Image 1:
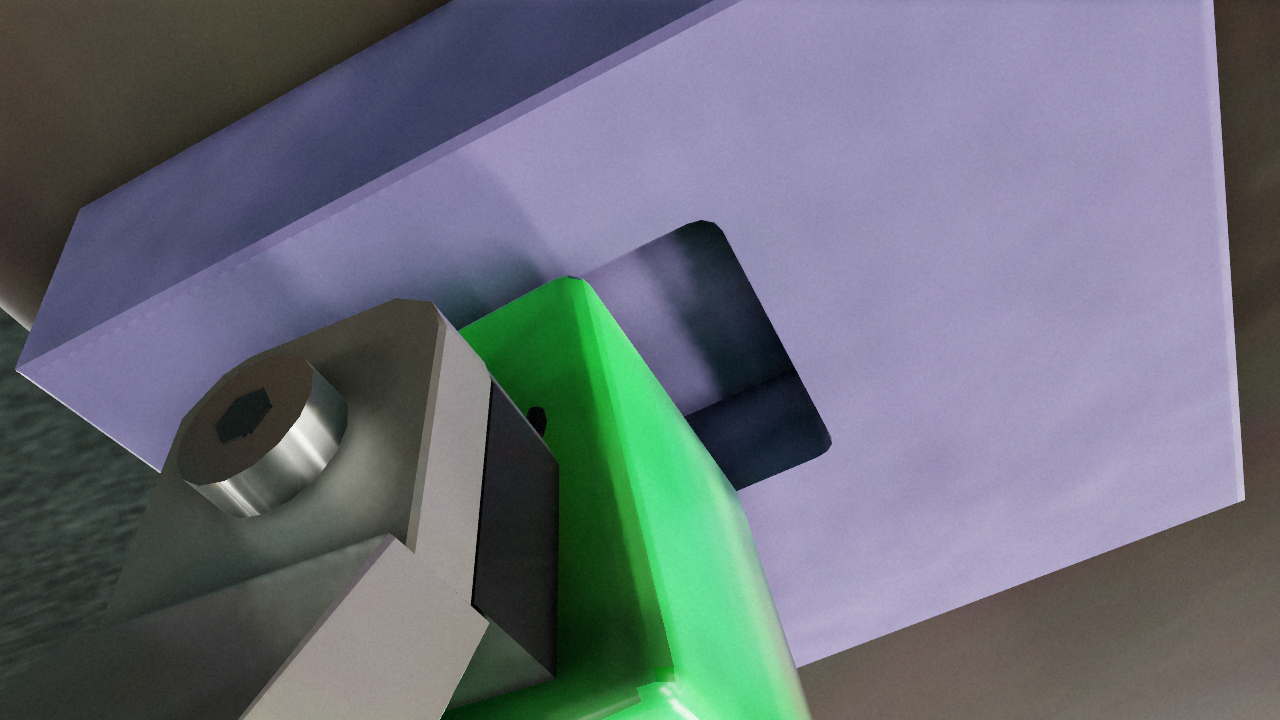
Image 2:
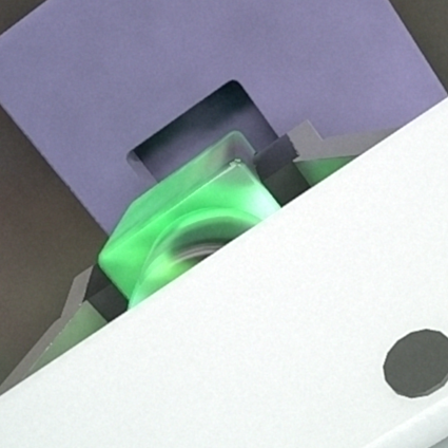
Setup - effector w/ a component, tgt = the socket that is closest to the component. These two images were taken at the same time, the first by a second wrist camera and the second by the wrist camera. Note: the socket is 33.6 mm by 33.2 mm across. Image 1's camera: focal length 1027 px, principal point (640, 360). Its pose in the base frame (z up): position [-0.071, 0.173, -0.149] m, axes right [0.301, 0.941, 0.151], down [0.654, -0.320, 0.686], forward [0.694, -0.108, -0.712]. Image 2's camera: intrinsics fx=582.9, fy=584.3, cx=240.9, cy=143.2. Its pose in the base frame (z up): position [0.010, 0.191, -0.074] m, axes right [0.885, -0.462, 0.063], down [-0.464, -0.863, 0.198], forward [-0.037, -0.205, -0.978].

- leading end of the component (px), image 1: (503, 474)
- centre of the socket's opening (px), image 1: (615, 419)
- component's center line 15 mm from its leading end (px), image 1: (520, 622)
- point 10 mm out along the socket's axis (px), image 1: (630, 506)
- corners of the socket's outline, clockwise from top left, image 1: (348, 387), (711, 212), (840, 447), (544, 571)
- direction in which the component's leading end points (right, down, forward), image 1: [-0.18, -0.65, 0.74]
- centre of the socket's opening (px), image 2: (219, 170)
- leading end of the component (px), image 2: (222, 219)
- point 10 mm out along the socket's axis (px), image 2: (220, 181)
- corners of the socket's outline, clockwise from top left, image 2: (122, 156), (234, 74), (313, 184), (204, 261)
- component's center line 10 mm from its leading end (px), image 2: (221, 233)
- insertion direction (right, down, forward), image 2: [-0.06, -0.20, 0.98]
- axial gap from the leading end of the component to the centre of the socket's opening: 6 mm
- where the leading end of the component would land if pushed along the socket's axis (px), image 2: (221, 211)
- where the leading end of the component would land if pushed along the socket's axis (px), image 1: (499, 423)
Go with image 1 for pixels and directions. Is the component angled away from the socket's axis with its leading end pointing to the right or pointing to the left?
left
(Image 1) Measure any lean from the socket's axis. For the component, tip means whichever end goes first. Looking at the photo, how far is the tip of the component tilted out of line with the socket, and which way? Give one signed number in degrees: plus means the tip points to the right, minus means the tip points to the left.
-2°
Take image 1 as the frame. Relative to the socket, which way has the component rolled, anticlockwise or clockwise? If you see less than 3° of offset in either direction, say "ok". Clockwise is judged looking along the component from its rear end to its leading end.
ok
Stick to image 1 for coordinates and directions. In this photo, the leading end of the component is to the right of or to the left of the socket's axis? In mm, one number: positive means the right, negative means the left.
-10
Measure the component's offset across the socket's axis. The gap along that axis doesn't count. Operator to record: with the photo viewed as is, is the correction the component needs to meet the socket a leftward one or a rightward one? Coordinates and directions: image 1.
Rightward
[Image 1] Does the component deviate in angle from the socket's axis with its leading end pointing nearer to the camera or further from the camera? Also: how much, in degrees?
further, 2°
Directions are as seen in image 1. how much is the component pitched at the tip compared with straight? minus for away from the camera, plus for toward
-2°
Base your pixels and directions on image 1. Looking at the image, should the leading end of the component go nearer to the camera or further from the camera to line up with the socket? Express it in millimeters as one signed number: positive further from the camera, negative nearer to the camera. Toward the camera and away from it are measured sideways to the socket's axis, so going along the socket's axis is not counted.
+2
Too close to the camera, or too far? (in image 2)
Too far.
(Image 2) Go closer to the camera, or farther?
Closer.
